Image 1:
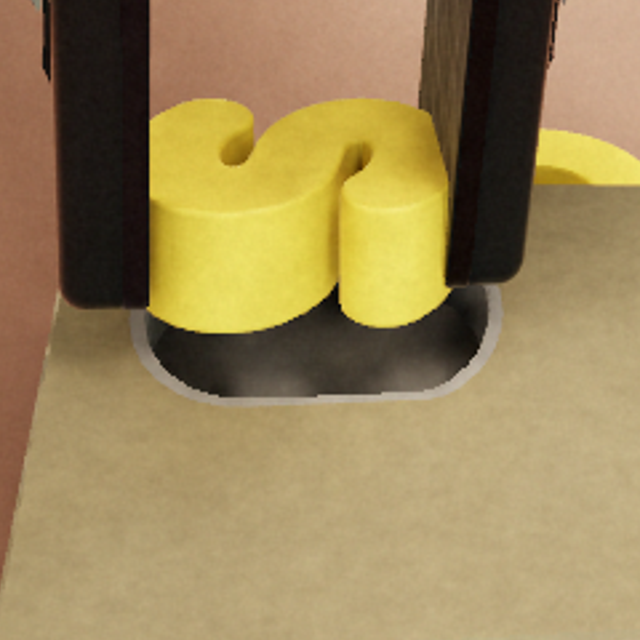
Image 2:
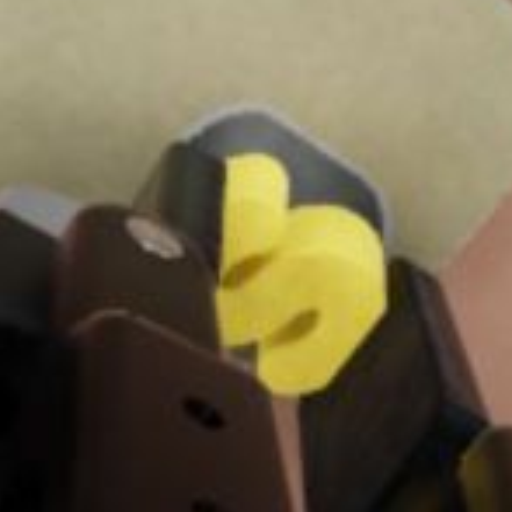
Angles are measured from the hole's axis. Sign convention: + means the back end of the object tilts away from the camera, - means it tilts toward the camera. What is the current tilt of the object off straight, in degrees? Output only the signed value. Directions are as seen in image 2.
+7
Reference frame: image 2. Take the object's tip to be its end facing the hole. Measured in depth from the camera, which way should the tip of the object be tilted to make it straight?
Away from the camera
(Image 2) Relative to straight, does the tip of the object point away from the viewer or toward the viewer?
toward
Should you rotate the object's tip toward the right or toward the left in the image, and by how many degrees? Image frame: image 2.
Toward the left, 5°
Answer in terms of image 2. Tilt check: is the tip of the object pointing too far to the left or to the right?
right
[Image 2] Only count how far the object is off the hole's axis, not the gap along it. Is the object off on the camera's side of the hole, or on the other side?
the other side
